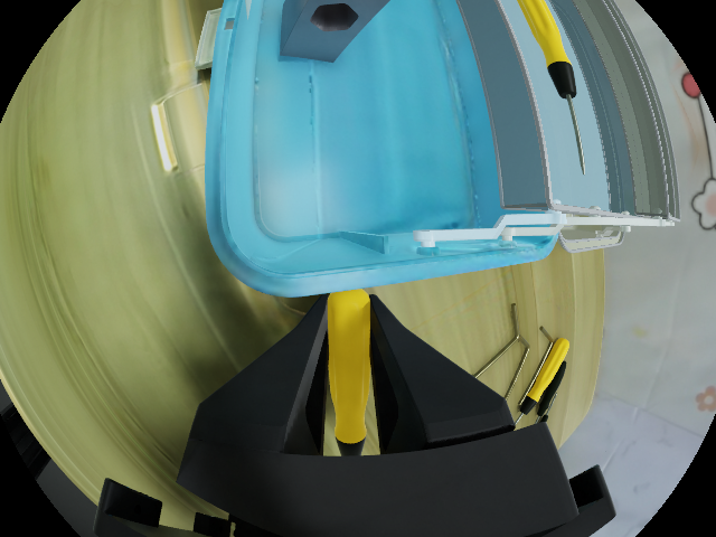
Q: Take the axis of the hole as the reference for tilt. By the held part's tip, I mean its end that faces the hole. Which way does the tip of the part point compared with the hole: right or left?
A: Right
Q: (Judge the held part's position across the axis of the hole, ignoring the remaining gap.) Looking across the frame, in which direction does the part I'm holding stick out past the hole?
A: To the left.
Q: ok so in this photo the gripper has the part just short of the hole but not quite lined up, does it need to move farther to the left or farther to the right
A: farther to the right
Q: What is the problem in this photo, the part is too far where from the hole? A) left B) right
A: A
